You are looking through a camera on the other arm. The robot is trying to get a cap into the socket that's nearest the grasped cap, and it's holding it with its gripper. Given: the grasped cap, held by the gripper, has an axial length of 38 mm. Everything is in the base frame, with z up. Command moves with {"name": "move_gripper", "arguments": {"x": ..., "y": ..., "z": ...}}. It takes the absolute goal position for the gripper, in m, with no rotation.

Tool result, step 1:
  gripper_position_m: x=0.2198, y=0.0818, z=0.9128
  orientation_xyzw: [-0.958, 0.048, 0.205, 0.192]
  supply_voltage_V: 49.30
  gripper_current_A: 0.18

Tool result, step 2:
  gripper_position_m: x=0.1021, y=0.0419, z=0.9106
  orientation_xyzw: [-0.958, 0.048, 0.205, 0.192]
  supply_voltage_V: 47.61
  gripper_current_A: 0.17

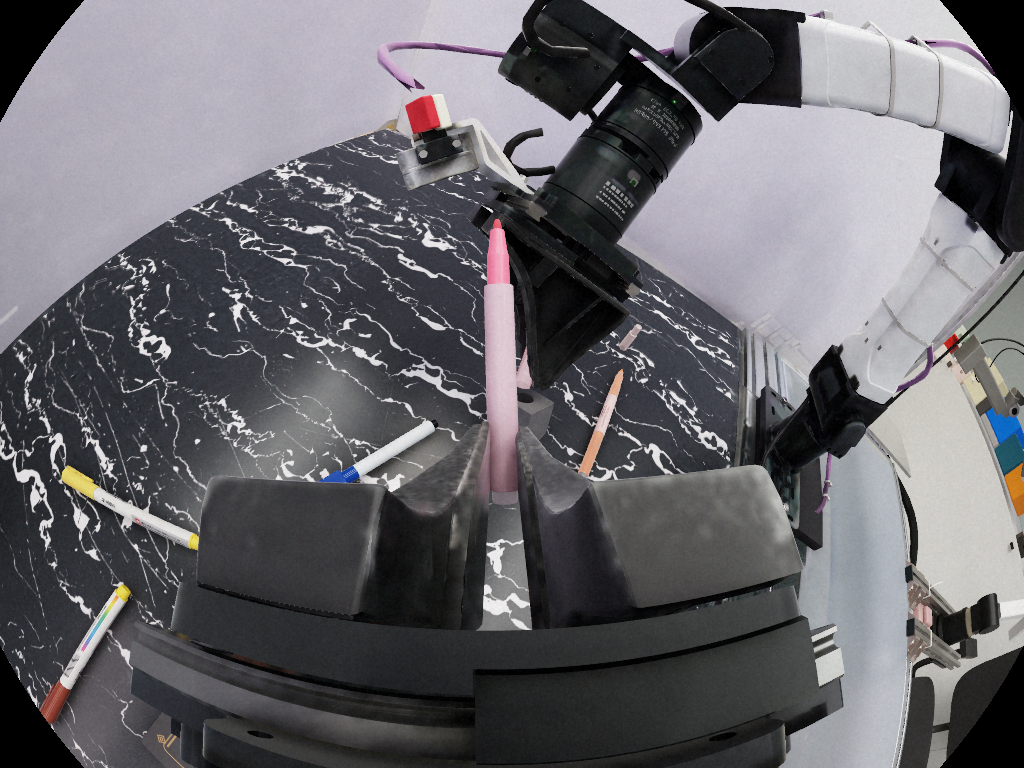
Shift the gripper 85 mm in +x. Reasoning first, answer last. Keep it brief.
Now at x=0.1021, y=0.0419, z=0.9106
Move by x=0.0850, y=0.0000, z=0.0000
x: 0.1021 + 0.0850 = 0.1871
y: 0.0419 + 0.0000 = 0.0419
z: 0.9106 + 0.0000 = 0.9106
=> {"name": "move_gripper", "arguments": {"x": 0.1871, "y": 0.0419, "z": 0.9106}}
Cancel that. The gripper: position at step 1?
x=0.2198, y=0.0818, z=0.9128
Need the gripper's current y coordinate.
0.0419 m
